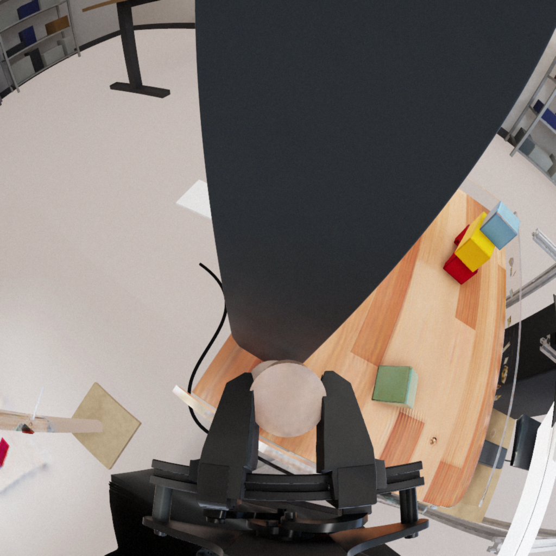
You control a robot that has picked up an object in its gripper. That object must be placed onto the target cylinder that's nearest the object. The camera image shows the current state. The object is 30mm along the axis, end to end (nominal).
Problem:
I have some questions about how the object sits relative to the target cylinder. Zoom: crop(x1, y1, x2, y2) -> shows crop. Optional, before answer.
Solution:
crop(200, 340, 320, 460)
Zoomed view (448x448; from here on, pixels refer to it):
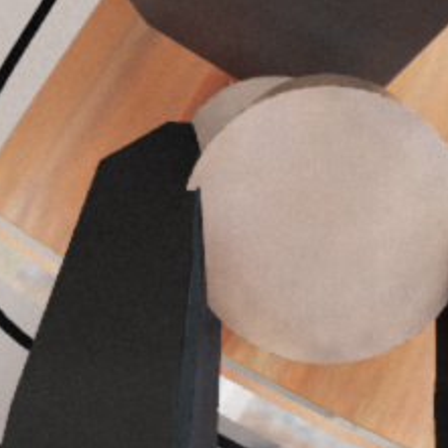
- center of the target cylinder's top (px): (275, 175)
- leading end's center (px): (327, 184)
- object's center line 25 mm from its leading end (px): (327, 219)
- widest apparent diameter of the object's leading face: 226 px
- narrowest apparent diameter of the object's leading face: 216 px
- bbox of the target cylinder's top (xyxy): [172, 75, 378, 276]
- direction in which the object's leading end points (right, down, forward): [0.03, 0.26, 0.97]

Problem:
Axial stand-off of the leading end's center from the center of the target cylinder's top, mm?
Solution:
Hard to tell from nearly end-on: about 4 to 20 mm. A look from the side would help.
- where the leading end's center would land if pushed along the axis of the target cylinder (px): (311, 192)
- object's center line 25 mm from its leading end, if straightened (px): (361, 166)

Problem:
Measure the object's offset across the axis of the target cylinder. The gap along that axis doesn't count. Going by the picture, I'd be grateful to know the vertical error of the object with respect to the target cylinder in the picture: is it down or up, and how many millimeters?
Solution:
Down, 2.5 mm

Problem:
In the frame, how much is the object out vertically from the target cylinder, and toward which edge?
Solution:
2.5 mm, toward the bottom edge

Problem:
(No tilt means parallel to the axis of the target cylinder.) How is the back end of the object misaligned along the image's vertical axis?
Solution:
Tilted down

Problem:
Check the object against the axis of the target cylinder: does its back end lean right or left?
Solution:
left

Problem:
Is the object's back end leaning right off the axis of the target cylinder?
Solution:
no
